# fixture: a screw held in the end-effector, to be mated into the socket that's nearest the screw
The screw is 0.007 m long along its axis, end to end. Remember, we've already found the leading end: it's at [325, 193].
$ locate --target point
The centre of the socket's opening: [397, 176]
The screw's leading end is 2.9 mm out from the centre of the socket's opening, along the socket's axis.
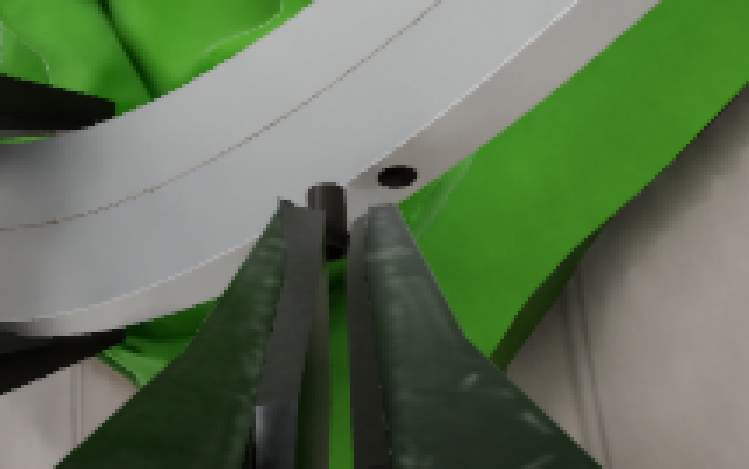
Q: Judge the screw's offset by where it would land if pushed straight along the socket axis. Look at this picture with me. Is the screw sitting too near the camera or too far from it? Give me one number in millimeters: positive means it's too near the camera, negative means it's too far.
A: +2.5 mm
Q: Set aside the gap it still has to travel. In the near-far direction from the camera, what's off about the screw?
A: It's too near the camera.
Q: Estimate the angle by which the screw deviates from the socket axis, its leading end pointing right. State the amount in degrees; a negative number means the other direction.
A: 0
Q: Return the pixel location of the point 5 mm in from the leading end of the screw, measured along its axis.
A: [328, 235]
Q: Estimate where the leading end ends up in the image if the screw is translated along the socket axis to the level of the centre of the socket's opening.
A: [324, 170]
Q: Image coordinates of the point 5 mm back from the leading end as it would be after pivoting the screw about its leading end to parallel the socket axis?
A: [328, 235]
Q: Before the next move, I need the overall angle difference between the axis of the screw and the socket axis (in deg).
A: 0
